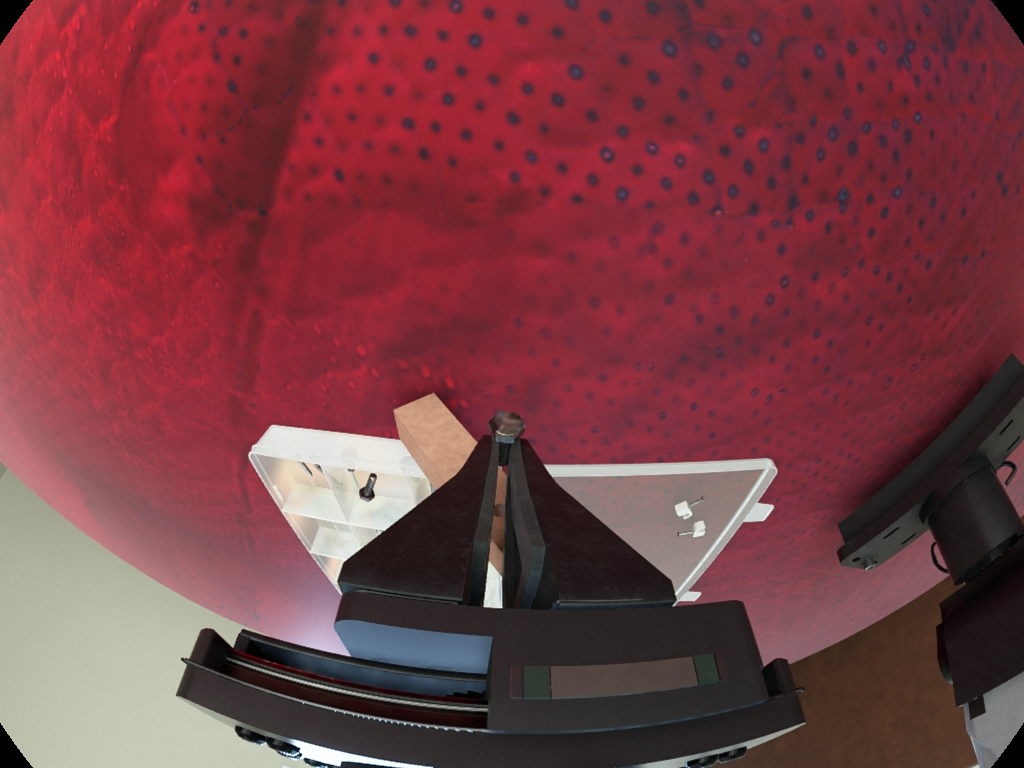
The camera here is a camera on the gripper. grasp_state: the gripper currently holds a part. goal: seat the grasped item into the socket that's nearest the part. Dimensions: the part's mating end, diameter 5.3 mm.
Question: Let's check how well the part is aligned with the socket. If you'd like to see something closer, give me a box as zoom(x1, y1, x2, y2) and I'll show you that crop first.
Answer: zoom(420, 410, 580, 570)
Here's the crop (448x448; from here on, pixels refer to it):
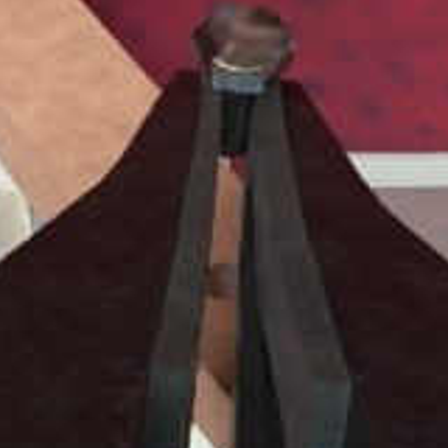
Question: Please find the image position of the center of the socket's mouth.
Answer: [224, 281]
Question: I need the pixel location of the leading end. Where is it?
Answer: [229, 144]
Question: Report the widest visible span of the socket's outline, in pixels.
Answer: 46
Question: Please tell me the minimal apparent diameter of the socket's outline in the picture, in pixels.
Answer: 38
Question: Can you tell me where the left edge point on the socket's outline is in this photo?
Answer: [201, 281]
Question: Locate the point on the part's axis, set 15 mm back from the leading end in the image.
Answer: [240, 67]
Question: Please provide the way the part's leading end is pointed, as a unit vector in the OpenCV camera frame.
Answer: [-0.09, 0.70, 0.70]
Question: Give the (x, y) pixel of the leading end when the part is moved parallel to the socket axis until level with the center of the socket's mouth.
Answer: [228, 267]
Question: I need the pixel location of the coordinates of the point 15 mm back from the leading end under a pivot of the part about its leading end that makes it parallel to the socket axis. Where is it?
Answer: [230, 57]
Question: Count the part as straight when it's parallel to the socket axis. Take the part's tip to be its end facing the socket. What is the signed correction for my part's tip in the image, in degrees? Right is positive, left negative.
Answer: 4°
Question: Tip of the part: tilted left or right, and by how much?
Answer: Left by 4°
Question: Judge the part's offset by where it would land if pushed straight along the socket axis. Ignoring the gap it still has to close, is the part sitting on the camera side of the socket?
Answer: No
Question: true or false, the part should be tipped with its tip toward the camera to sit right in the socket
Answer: true
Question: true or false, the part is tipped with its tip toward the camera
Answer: false
